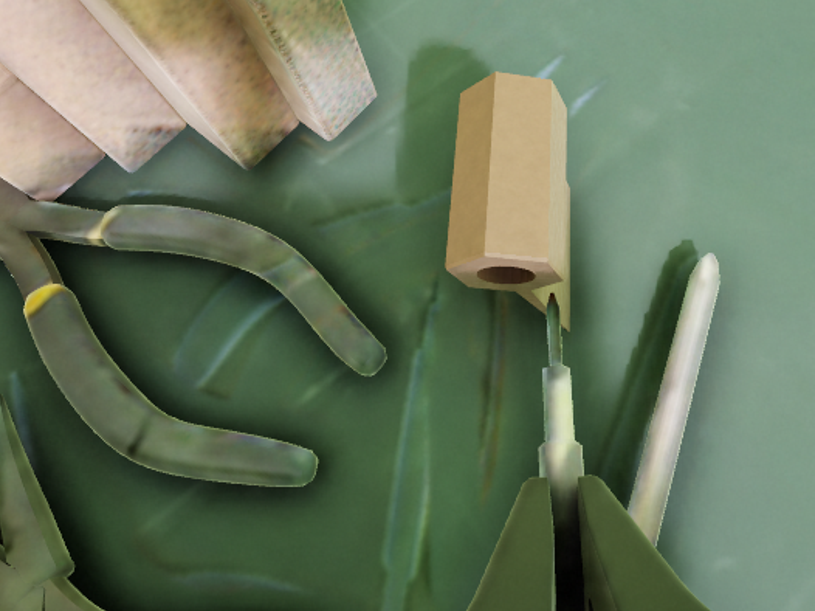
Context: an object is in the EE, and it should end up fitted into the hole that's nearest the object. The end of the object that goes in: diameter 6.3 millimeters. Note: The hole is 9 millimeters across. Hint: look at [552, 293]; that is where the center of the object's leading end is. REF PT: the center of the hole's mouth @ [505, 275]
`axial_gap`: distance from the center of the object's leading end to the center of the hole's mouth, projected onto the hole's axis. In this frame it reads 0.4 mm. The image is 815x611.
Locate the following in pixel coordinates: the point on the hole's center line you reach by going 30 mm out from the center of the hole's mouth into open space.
[495, 492]

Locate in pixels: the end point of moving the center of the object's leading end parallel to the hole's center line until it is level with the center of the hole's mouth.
[552, 290]

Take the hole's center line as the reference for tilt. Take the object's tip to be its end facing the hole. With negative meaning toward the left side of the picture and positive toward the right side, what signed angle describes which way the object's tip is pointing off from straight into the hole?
-4°

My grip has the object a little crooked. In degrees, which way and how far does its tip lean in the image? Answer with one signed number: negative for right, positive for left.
4°

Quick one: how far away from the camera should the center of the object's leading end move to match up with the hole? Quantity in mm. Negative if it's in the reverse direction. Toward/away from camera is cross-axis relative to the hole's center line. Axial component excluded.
-7.4

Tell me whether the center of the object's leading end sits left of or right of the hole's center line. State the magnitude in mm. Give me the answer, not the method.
7.3 mm right

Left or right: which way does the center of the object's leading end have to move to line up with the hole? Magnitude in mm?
7.3 mm left
